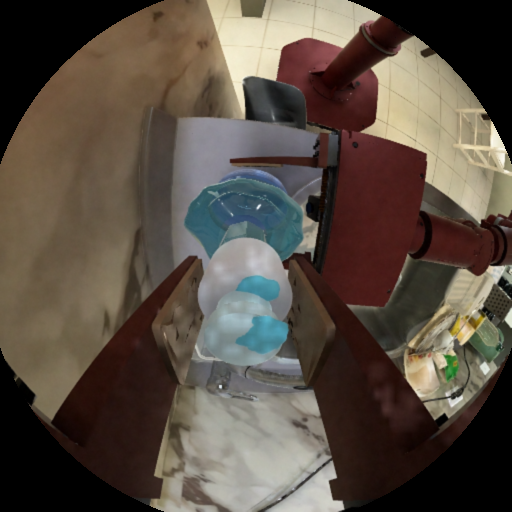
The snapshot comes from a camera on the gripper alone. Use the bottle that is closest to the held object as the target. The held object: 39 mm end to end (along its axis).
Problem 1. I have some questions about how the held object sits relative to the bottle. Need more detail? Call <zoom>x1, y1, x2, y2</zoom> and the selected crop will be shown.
<zoom>150, 200, 340, 390</zoom>
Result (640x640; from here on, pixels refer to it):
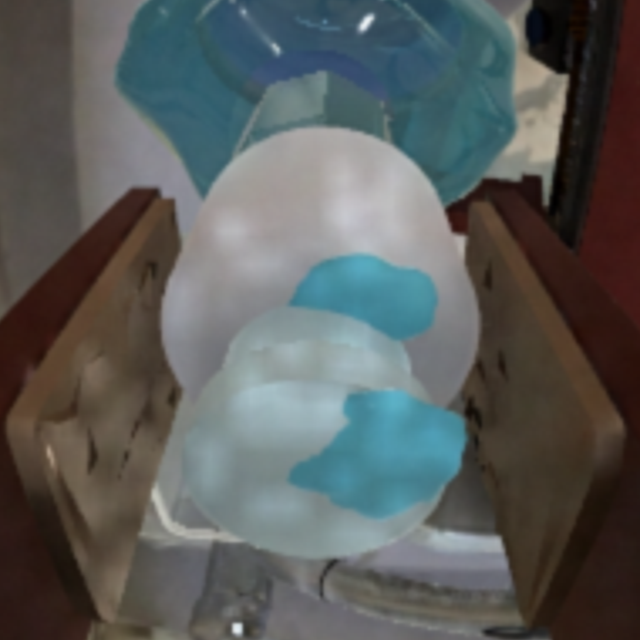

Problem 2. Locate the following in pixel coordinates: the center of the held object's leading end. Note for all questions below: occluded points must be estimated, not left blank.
(322, 249)

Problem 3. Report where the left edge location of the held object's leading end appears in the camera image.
(197, 234)

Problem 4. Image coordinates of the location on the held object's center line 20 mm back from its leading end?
(319, 342)

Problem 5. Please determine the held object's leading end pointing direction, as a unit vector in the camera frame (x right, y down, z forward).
[-0.03, -0.36, 0.93]

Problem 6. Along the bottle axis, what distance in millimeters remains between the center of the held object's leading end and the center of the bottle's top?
12 mm

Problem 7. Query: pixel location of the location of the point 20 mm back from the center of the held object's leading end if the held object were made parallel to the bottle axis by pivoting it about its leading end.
(312, 361)

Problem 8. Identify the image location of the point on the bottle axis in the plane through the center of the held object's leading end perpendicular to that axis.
(303, 247)

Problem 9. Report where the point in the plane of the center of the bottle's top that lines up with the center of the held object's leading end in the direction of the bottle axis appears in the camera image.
(327, 202)

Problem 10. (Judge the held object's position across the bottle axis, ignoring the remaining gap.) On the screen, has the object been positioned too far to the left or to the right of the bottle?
It has been positioned too far to the right.

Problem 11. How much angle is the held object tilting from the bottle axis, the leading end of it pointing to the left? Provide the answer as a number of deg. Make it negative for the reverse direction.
1

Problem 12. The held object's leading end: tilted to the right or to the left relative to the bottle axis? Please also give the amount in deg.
1° left

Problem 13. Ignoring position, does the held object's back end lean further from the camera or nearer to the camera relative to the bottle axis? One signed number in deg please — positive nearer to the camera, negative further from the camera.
7

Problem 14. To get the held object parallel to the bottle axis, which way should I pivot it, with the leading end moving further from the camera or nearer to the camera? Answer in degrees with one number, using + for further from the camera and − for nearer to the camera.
-7

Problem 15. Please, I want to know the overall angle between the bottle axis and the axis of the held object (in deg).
7
